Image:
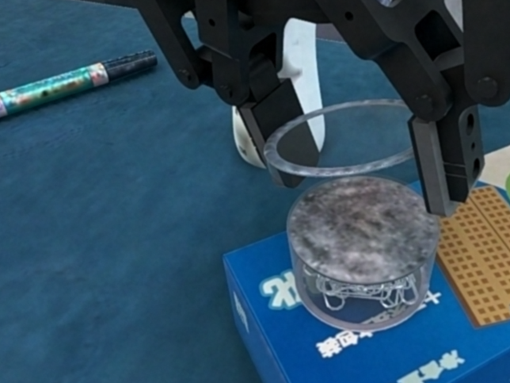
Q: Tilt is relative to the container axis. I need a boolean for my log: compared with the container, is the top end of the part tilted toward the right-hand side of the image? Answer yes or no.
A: no

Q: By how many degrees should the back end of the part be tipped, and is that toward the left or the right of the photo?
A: 9.9°, toward the right.

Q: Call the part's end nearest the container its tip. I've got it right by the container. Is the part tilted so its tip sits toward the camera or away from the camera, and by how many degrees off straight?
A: Tip toward the camera, 12.0°

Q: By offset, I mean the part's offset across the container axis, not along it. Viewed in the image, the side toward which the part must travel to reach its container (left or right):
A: Right
